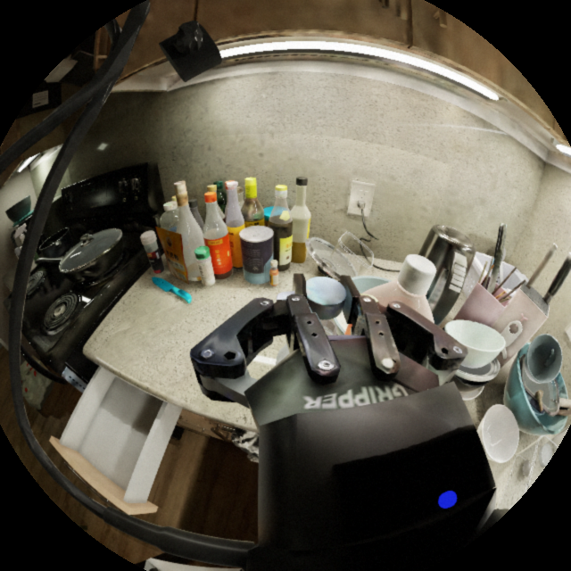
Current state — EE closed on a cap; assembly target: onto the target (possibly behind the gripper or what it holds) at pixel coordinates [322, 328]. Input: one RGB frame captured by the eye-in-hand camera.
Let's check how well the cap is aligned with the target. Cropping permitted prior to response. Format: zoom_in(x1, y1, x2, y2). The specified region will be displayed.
zoom_in(260, 270, 360, 370)
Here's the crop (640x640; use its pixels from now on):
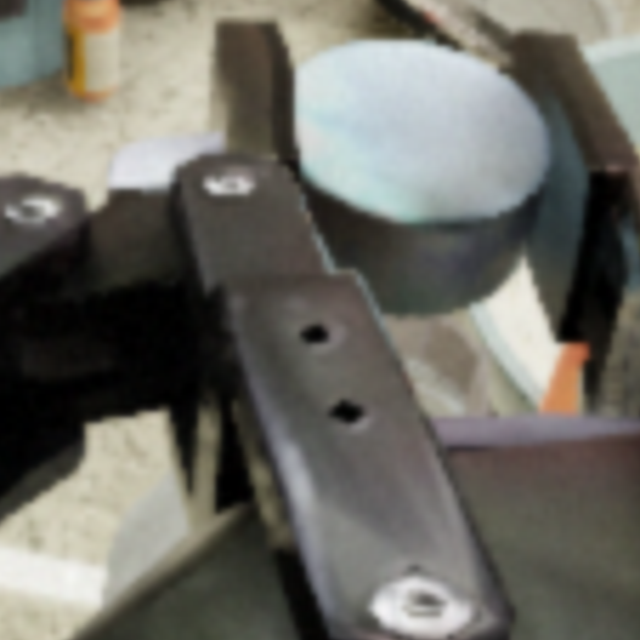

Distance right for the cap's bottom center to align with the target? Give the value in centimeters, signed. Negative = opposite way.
0.5

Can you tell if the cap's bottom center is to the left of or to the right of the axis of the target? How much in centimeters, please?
0.5 cm left
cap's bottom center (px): (394, 216)
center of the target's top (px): (397, 371)
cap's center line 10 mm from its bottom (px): (407, 152)
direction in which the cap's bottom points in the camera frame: [-0.04, 0.77, 0.64]
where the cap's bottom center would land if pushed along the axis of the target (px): (362, 367)
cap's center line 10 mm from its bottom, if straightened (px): (406, 153)
